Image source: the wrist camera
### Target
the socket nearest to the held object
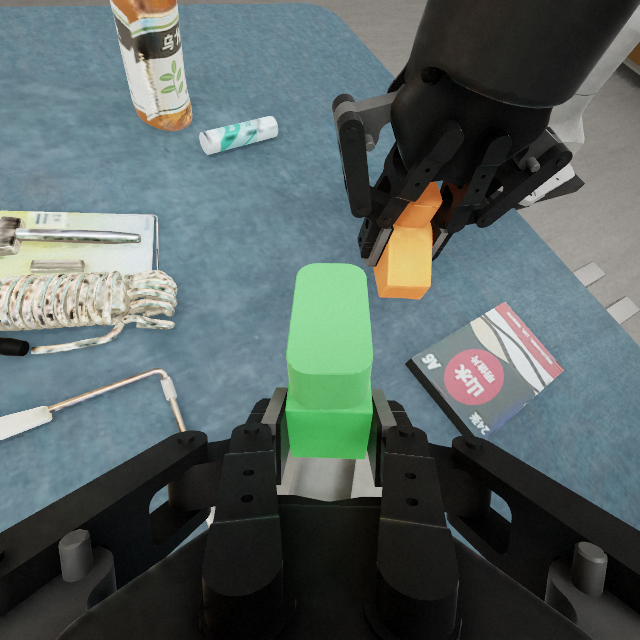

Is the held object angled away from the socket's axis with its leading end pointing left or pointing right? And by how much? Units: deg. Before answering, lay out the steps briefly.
Leading end at (329, 396)
50 mm back along its center line: (331, 320)
If it were straight, that would be at (331, 313)
The difference has a component of 0.5 px right
At about 2.57 px/mm, that's 0.5 / 2.57 = 0.2 mm
Its back end leans asin(0.2 / 50) = 0° that way
So: 0°

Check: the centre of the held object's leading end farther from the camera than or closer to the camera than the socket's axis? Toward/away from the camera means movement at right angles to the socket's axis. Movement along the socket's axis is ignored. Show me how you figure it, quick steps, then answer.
Leading end at (329, 396), socket at (328, 454)
Gap along the axis ≈ 72.0 mm
Pushed straight in, it lands at (328, 473)
Its miss has a component of 19.7 px closer to the camera
Scale that way ≈ 1.51 px/mm
Offset = 19.7 / 1.51 = 13.0 mm
So: Closer

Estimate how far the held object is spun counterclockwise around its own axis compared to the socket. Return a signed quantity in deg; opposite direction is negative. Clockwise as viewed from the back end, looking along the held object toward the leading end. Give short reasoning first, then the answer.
Across its leading end, its midline runs from (297, 395) to (362, 396)
Matched to the socket, that would run from (297, 390) to (362, 401)
So it's rolled about 9° counterclockwise
So: +9

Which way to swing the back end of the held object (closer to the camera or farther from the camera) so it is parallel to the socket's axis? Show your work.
If it were straight, the held object would be seen about 39° from end-on
It's seen about 35° from end-on
Its back end leans 39 - 35 = 4° closer to the camera, so its leading end points farther from the camera
So: Farther

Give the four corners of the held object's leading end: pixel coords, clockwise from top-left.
(301, 346), (359, 347), (366, 460), (291, 458)

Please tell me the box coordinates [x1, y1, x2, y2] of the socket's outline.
[286, 406, 362, 514]

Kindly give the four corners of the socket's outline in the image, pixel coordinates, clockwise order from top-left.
(311, 406), (362, 415), (349, 514), (286, 501)

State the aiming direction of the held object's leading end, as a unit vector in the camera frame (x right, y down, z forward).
[0.00, 0.72, 0.69]
